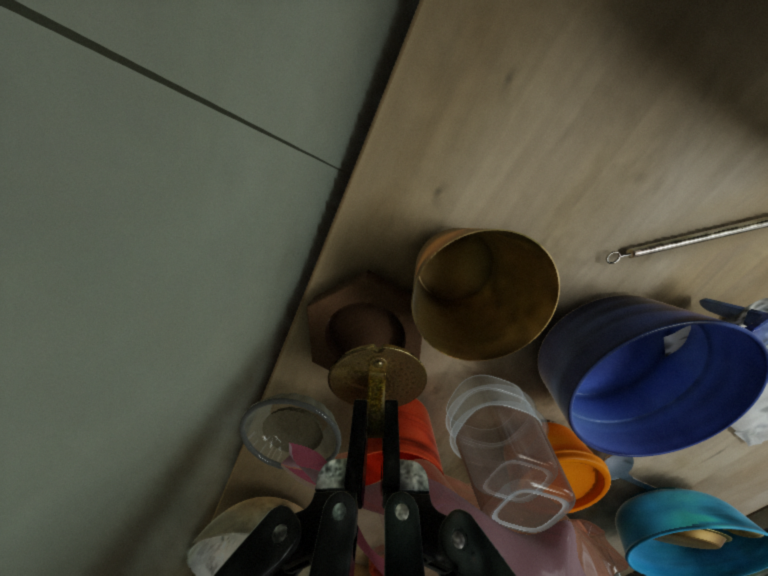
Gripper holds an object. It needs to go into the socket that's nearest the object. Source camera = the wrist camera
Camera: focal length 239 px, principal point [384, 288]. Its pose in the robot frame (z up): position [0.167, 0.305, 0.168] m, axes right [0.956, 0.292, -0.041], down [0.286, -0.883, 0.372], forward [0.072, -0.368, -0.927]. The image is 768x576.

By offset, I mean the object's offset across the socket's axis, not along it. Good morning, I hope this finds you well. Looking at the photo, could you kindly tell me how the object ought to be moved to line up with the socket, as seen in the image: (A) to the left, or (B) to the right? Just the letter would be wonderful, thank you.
A

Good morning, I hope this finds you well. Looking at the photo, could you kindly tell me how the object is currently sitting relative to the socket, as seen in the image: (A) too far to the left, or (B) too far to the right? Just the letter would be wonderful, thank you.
B

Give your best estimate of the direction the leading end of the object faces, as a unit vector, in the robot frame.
[-0.13, 0.16, -0.98]

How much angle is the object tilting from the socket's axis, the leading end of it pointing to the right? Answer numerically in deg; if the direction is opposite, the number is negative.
-6

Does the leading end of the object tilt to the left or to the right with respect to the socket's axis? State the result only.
Left

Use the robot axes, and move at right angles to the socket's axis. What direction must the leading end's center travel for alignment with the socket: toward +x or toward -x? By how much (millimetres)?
-x, 12 mm

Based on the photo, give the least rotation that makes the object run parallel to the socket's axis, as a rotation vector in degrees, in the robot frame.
[-9, -8, 0]

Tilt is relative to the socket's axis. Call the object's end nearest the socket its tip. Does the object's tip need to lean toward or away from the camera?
It needs to lean away from the camera.
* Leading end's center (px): [378, 376]
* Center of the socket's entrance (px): [365, 339]
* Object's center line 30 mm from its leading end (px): [379, 427]
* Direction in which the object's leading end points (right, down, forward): [-0.04, -0.54, 0.84]
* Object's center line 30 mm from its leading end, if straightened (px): [374, 420]
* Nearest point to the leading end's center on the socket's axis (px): [358, 371]
